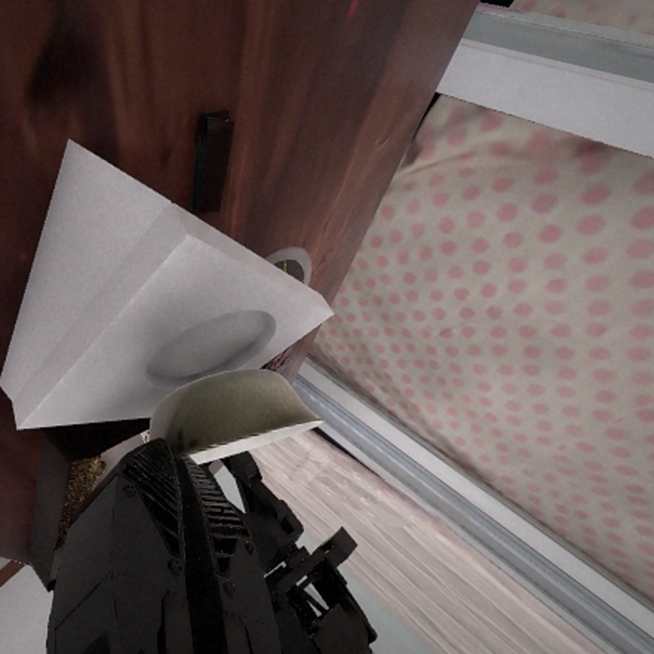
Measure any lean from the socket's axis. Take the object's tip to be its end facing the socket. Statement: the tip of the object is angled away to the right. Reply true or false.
true
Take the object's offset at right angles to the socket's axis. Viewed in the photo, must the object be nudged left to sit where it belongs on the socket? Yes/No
No
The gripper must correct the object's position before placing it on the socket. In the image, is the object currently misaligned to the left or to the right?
To the left
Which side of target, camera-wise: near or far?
Far.
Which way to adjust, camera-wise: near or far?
Near.
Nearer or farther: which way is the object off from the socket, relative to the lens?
Farther
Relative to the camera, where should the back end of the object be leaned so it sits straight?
Toward the camera
